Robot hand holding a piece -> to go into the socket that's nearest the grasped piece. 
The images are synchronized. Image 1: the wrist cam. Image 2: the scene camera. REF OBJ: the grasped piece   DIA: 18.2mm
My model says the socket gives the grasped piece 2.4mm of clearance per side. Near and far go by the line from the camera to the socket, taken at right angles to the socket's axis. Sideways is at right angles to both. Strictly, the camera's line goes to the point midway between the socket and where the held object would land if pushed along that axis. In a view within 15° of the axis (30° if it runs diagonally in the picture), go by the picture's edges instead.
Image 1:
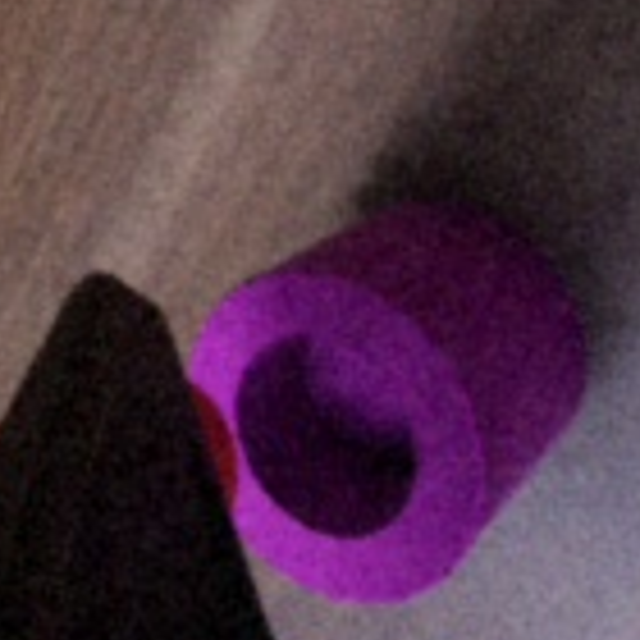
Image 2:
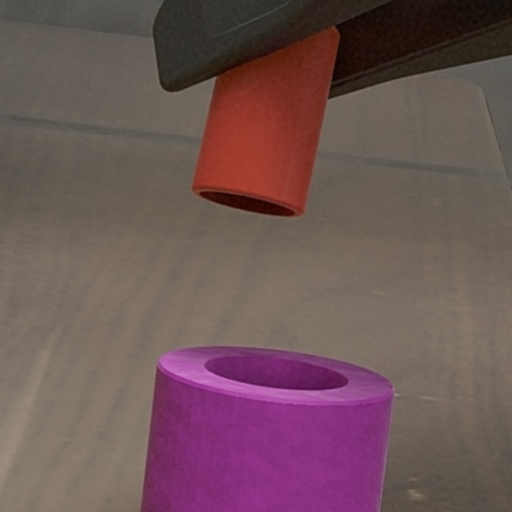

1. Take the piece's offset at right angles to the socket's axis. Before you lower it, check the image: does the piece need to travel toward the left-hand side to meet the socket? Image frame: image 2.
No
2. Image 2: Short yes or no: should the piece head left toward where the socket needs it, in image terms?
No
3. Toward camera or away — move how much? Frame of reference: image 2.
2 mm toward the camera.
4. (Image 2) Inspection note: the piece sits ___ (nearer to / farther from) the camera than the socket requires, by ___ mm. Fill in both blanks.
Farther from, 2 mm
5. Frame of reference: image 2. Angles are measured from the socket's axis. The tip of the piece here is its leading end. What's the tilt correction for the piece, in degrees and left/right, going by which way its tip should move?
5.3° right
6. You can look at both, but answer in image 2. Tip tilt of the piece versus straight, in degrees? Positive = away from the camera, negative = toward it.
-17.4°
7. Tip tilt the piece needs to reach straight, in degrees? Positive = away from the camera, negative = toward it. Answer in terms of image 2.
+17.4°
